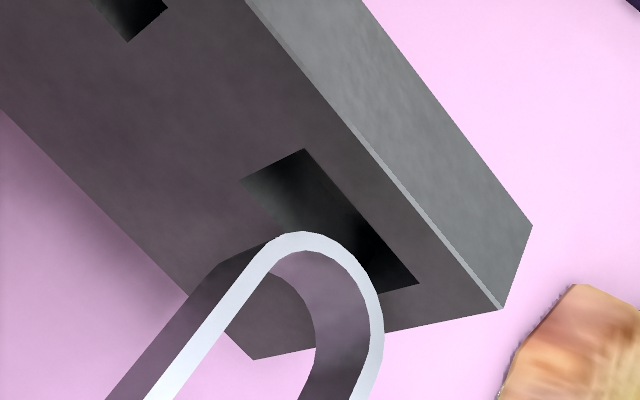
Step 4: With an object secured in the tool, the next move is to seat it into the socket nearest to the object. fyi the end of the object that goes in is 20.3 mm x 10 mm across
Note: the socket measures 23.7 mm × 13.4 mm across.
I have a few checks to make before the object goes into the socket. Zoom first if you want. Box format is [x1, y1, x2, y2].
[180, 50, 530, 400]
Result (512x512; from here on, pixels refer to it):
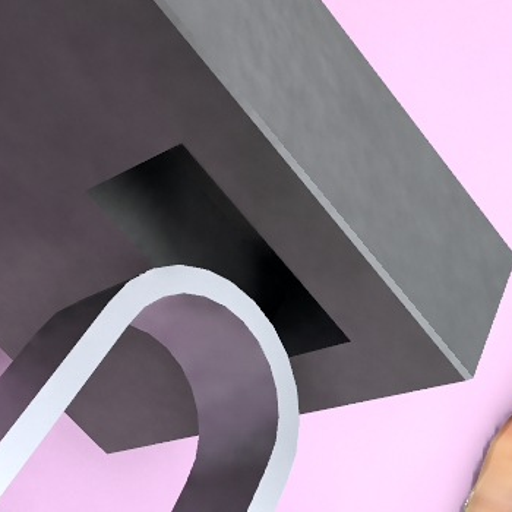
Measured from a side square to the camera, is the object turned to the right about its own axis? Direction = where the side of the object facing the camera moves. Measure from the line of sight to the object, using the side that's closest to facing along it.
Yes
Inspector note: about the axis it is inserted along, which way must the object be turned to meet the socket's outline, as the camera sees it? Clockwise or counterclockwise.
clockwise
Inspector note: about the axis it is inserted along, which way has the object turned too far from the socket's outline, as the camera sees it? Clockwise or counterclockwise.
counterclockwise
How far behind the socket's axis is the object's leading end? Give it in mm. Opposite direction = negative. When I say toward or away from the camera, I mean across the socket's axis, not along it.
-2.8
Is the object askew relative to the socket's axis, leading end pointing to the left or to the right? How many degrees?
Right, 1°
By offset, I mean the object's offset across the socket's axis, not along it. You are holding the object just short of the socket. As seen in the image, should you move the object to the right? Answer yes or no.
No
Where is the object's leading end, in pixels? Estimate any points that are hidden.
(215, 316)
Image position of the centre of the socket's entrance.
(216, 265)
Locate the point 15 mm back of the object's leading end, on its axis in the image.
(129, 457)
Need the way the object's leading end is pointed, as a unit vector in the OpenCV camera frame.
[0.43, -0.64, 0.63]
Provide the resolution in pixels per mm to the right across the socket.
11.2
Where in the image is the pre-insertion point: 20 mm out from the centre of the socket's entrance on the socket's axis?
(111, 438)
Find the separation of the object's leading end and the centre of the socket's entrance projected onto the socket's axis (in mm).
6.9 mm
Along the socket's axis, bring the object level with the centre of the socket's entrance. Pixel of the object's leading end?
(248, 260)
